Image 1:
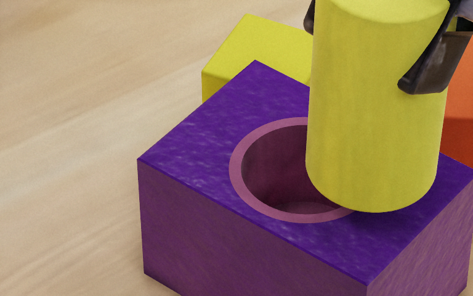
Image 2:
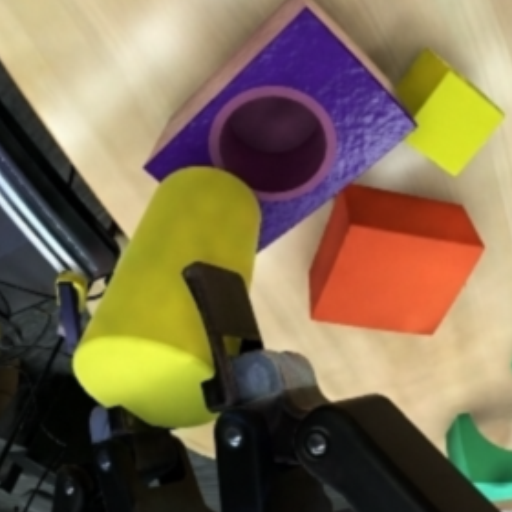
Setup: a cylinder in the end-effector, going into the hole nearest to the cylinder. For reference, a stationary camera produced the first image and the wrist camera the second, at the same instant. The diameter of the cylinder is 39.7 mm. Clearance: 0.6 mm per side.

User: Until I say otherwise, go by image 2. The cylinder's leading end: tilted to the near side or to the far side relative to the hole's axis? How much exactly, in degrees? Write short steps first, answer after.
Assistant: If it were straight, the cylinder would be seen about 36° from end-on
It's seen about 37° from end-on
Its tail end leans 37 - 36 = 1° to the far side, so its leading end points to the near side
Final answer: Near side, 1°
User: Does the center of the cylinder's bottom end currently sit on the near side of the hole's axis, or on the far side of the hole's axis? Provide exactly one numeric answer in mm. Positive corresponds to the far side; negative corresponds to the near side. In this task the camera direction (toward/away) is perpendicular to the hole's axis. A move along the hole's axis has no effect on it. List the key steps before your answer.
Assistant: Image 2: leading end at [206, 212], hole at [272, 146]
Image 1: leading end at [370, 166], hole at [305, 168]
Let g be the gap along the axis, d the offset away from image 2's camera, and s the offset to the right in image 2
s ≈ -20.5 mm
In image 2 it looks 24.3 mm out along the axis: 0.45 g + 0.89 d + 0.11 s = 24.3
In image 1 it looks 1.2 mm out along the axis: 0.72 g + 0.01 d + 0.69 s = 1.2
Solving: g = 21.0 mm, d = 19.2 mm
Final answer: 19.2
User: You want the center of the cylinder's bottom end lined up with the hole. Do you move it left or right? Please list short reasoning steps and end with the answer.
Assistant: Leading end at [206, 212], hole at [272, 146]
Gap along the axis ≈ 21.0 mm
Pushed straight in, it lands at [213, 182]
Its miss has a component of 53.0 px left
Scale that way ≈ 2.58 px/mm
Offset = 53.0 / 2.58 = 20.5 mm
Final answer: Right
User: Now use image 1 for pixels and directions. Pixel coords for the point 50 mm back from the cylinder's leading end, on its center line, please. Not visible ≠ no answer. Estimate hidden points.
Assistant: [382, 42]
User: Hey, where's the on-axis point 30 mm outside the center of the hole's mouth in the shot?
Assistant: [306, 98]
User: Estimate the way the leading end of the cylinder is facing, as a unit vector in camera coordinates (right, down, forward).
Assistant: [-0.02, 0.70, 0.71]
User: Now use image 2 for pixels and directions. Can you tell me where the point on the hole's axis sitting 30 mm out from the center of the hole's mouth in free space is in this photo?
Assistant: [271, 188]
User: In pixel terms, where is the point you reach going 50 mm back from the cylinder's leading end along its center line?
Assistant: [173, 314]
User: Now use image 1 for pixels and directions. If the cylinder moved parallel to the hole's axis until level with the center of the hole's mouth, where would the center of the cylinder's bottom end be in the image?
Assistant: [367, 215]
